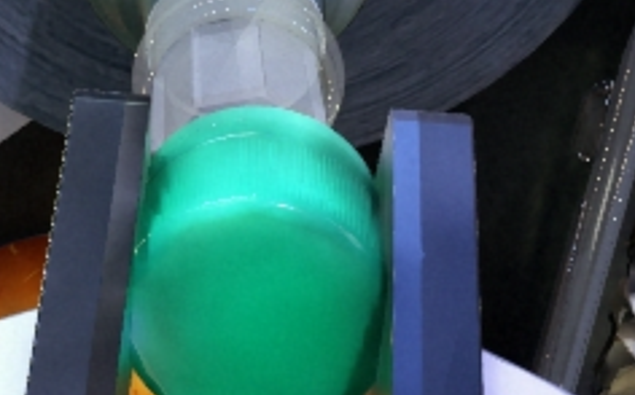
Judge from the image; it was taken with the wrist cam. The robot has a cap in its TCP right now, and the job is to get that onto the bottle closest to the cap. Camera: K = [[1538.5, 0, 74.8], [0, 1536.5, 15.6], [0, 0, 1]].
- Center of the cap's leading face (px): (256, 217)
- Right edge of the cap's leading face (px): (381, 211)
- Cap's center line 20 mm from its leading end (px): (255, 321)
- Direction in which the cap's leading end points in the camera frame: [0.12, -0.35, 0.93]
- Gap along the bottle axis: 13 mm
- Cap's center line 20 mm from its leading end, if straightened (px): (267, 340)
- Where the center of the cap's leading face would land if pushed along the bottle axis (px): (250, 150)

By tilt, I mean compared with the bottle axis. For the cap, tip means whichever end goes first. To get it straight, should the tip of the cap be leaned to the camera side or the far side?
Lean it 6° to the camera side.

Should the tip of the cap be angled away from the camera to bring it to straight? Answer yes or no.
no

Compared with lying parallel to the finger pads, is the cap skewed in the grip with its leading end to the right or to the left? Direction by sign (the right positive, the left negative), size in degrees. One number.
0

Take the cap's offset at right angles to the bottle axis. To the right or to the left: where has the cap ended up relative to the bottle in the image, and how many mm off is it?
To the right, 1 mm

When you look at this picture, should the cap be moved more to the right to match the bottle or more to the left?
left

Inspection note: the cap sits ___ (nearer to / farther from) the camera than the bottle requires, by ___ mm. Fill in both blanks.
Nearer to, 2 mm

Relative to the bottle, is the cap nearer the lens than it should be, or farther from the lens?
Nearer
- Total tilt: 7°
